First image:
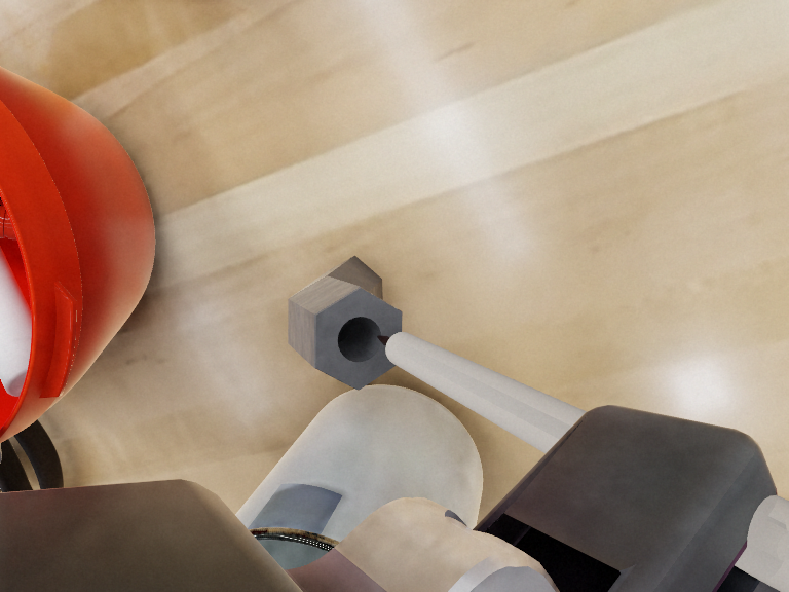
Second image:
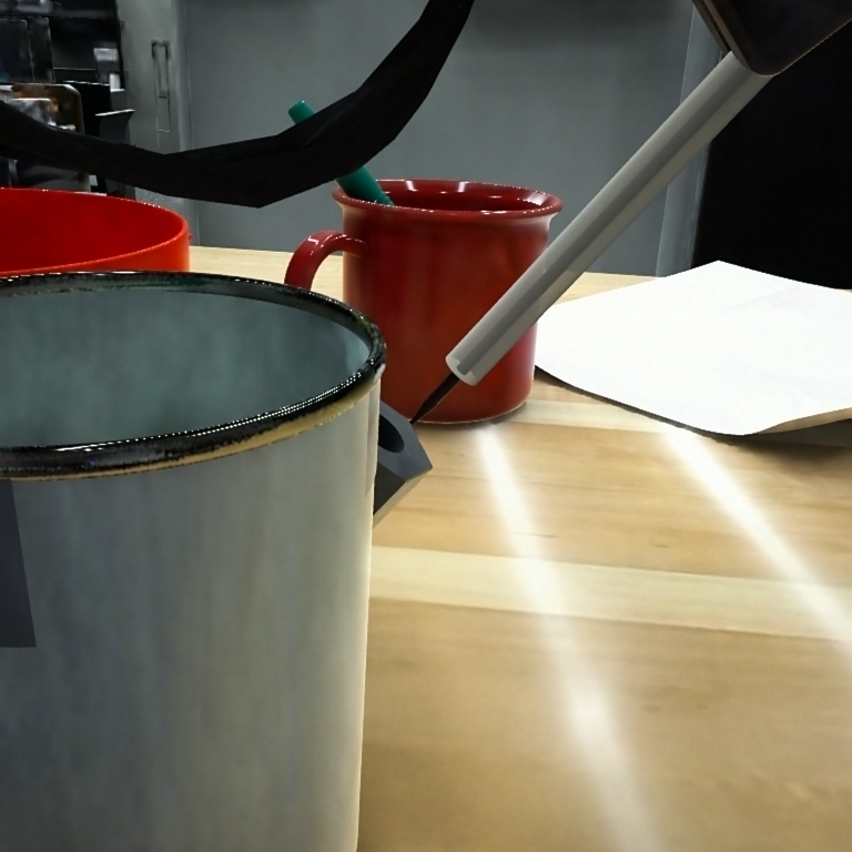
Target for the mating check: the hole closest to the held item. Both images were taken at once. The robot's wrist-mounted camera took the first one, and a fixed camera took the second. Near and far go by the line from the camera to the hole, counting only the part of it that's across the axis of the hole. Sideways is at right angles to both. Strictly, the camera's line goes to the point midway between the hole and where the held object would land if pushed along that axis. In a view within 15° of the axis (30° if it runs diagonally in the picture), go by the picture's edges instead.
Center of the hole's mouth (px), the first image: x=359, y=339
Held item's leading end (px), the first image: x=378, y=336
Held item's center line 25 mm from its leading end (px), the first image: x=416, y=356
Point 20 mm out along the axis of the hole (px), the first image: x=385, y=354
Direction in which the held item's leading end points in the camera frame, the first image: [-0.37, -0.12, 0.92]
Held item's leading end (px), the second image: x=411, y=423
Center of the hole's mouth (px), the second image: x=381, y=430
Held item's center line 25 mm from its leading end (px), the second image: x=490, y=339
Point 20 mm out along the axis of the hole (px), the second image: x=442, y=364
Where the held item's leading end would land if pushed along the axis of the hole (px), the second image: x=394, y=440
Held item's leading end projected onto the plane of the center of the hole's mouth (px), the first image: x=371, y=333
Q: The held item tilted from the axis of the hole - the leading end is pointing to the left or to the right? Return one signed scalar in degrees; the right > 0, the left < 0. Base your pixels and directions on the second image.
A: 0
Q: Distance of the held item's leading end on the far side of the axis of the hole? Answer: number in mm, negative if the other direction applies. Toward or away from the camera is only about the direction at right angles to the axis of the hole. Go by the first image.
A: +2.2
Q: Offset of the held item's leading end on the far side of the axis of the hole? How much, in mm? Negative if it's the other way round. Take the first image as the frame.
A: +2.2
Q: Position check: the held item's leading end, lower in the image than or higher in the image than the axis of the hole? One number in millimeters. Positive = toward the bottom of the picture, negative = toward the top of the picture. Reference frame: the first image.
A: -3.0
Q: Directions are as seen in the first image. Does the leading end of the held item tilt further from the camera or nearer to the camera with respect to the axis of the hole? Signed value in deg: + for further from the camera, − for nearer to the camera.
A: 0
